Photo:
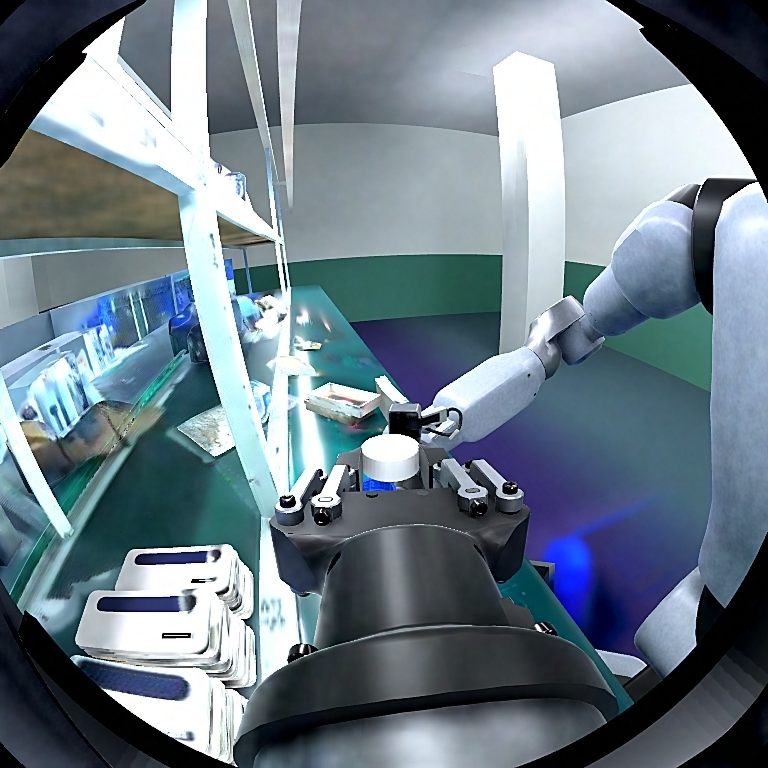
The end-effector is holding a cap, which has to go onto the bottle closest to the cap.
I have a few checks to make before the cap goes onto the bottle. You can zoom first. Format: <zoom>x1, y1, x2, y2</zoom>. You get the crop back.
<zoom>310, 390, 470, 550</zoom>
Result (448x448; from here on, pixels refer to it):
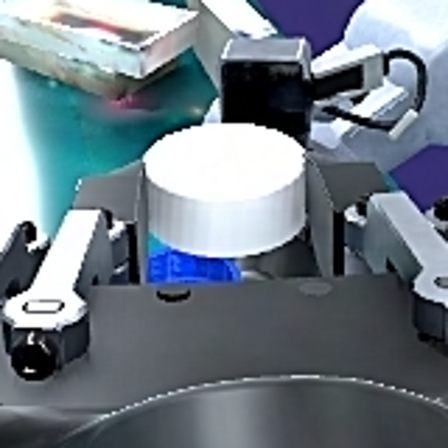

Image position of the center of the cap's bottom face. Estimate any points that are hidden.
[226, 215]

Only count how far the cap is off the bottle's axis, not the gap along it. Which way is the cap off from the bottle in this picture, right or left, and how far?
Right, 11 mm

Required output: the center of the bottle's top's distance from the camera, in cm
25.4 cm

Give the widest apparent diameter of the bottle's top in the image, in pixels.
122 px

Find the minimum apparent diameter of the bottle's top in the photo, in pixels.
75 px

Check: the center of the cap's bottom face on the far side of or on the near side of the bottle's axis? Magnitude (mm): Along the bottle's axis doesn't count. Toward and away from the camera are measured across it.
Near side, 7 mm

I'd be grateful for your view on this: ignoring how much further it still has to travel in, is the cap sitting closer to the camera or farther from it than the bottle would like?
closer

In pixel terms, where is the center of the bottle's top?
[181, 281]

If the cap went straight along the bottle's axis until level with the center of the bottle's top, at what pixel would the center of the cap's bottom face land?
[229, 297]

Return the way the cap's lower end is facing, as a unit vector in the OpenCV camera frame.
[0.03, 0.96, 0.29]

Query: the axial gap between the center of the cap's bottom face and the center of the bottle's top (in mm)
24 mm

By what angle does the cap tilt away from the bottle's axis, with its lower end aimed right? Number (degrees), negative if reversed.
0

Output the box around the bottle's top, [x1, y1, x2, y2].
[120, 245, 242, 321]

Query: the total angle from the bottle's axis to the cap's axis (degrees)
5 degrees
